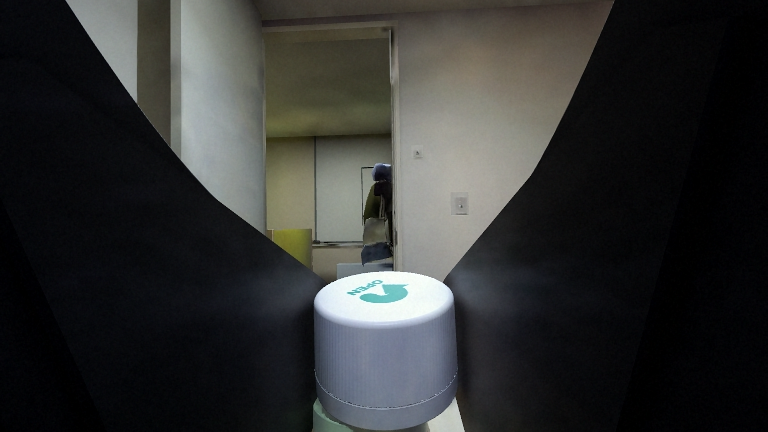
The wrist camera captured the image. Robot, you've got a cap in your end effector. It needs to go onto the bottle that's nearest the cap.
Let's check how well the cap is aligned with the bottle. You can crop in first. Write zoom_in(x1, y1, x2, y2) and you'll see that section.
zoom_in(250, 182, 500, 432)
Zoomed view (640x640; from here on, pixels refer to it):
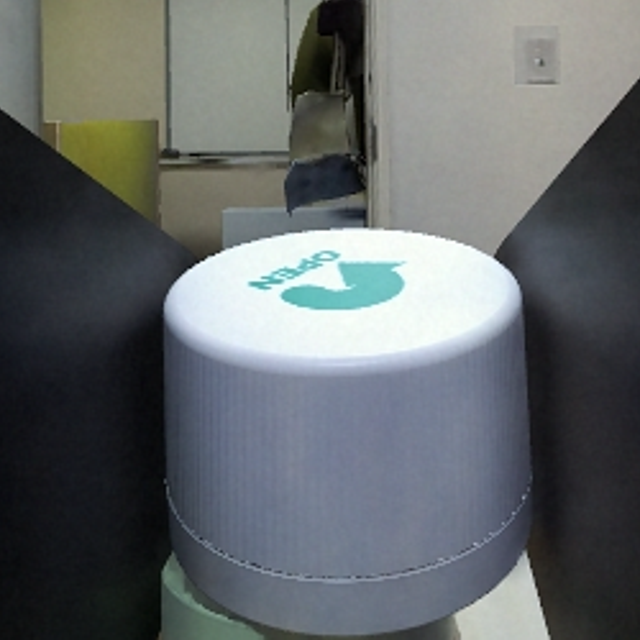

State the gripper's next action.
Swing the cap's top 11° away from the camera, pivoting on its bottom. Shift the cap 3.8 mm left. Then push it straight on.

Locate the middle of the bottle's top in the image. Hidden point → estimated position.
[306, 545]

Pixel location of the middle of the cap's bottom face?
[350, 505]

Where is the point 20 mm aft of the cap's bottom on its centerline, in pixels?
[342, 287]

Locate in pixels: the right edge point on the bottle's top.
[452, 540]

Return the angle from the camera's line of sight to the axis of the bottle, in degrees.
65°

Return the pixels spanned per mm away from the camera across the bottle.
5.4

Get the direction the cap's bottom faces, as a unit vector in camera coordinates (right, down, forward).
[0.03, 0.99, 0.16]

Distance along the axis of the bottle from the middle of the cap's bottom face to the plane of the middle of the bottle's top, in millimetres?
3.3 mm

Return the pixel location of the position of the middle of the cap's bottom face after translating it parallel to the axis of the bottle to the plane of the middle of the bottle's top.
[350, 544]
